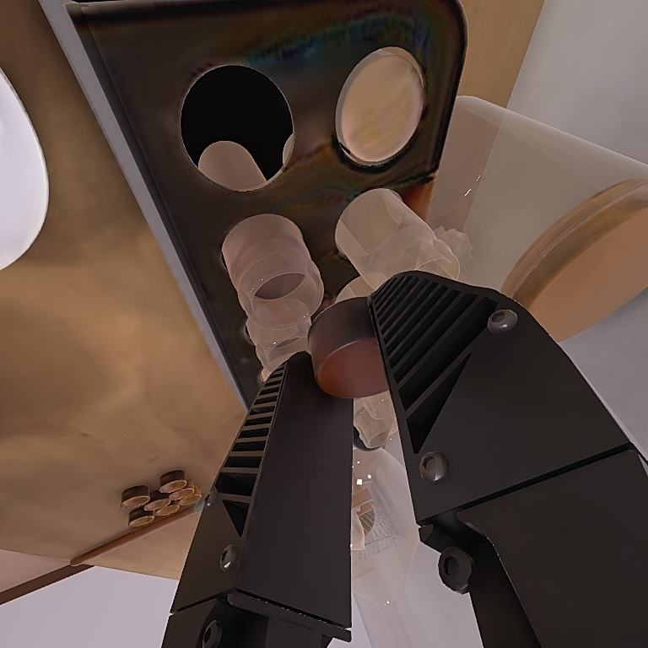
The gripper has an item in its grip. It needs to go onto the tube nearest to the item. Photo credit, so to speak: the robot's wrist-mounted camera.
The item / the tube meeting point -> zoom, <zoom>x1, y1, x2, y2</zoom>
<zoom>180, 120, 490, 430</zoom>
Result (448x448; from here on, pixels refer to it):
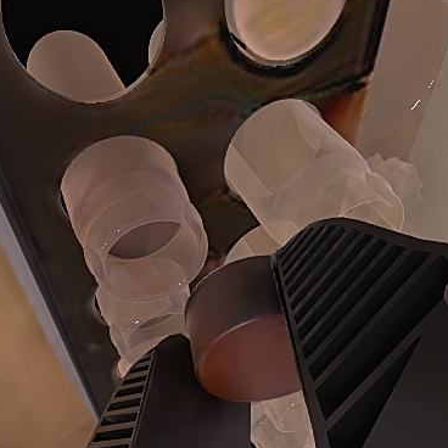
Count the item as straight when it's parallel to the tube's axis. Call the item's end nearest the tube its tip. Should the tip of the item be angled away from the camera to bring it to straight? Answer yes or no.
no
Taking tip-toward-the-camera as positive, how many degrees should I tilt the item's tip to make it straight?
5.6 degrees
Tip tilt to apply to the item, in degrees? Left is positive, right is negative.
+12.0°
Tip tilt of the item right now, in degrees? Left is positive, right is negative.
-12.0°
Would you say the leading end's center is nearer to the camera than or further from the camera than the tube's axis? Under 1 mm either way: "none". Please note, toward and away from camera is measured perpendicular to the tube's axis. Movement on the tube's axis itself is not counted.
Further
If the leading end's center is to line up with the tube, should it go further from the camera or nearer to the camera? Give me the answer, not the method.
Nearer
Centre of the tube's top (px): [154, 262]
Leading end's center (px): [254, 307]
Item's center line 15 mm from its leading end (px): [271, 364]
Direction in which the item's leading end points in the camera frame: [-0.15, -0.72, 0.68]
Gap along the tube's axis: 15.4 mm
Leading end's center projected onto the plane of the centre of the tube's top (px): [226, 260]
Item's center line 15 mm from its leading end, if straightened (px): [287, 361]
